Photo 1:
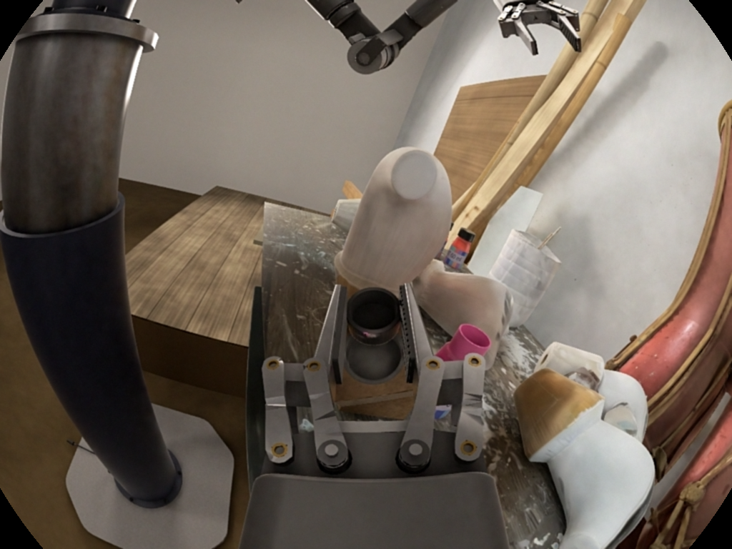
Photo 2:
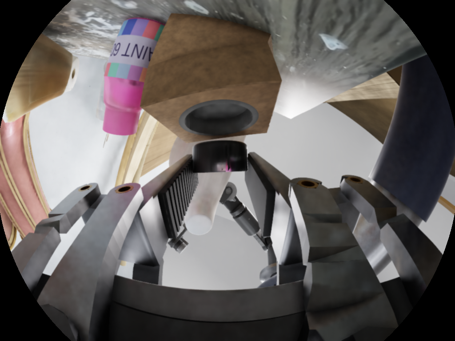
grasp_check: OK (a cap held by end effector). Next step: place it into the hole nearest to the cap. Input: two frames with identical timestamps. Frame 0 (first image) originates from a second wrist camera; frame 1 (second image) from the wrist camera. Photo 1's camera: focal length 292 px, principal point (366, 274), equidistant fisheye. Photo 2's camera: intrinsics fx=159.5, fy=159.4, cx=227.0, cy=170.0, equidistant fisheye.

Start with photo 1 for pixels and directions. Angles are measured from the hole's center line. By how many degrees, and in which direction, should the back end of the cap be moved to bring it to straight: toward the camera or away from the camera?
7°, toward the camera

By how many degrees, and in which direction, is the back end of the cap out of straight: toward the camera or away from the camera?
7°, away from the camera

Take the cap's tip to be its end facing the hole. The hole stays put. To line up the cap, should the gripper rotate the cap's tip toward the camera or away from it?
Rotate the tip 7° away from the camera.

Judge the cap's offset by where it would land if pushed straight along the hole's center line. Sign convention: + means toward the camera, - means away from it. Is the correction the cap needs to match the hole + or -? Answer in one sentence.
The correction is +.

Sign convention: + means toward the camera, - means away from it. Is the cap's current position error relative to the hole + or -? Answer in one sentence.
The error is -.

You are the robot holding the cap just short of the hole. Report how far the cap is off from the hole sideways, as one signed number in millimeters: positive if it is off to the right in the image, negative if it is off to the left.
+4 mm

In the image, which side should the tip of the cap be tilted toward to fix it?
Right
